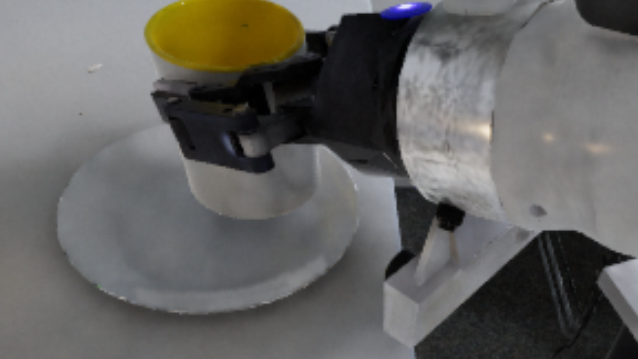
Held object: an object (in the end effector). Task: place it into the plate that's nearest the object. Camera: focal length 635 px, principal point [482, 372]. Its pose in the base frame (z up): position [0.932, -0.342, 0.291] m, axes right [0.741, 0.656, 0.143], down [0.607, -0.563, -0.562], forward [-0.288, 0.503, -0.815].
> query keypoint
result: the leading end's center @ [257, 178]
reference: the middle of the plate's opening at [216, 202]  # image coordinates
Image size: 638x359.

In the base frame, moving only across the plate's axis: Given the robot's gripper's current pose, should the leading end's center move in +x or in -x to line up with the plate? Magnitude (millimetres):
-x, 13.7 mm

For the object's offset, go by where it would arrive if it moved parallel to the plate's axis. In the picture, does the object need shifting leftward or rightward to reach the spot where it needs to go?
It needs shifting leftward.

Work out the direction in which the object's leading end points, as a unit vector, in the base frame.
[0.04, 0.00, -1.00]

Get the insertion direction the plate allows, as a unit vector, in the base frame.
[0.00, 0.00, -1.00]

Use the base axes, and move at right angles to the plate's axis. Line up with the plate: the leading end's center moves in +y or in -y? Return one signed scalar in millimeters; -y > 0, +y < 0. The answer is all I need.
24.8

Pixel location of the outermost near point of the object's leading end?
[267, 219]

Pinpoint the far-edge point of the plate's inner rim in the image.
[200, 119]

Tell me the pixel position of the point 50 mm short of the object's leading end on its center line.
[242, 108]

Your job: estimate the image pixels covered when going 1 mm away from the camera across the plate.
1.0

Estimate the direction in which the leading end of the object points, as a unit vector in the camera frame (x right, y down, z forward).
[-0.11, 0.59, 0.80]

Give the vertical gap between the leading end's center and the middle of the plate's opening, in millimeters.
16.2 mm

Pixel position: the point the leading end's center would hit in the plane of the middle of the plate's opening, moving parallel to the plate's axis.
[260, 197]

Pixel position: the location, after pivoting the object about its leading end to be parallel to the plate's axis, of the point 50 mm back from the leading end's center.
[244, 110]
